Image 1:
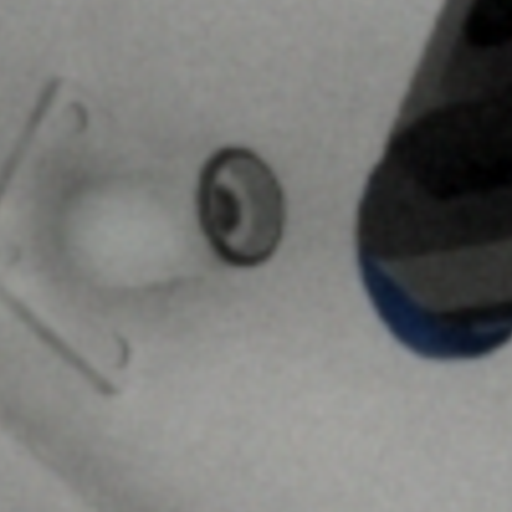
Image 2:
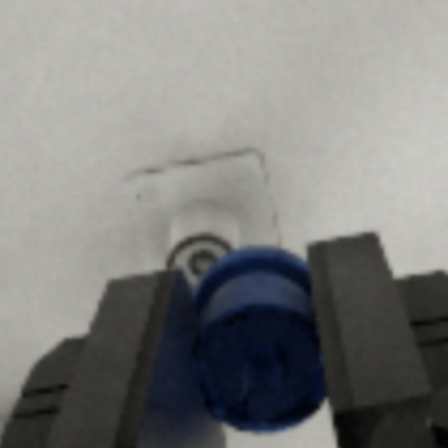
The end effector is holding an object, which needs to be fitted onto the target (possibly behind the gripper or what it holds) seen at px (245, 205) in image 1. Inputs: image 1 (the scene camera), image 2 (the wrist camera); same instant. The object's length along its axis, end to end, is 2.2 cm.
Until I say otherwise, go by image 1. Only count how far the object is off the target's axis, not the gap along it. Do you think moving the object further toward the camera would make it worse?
No
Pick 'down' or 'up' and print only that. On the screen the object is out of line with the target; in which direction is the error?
down
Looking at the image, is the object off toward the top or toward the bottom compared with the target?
It's off toward the bottom of the image.
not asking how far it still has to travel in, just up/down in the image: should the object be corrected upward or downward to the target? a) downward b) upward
b
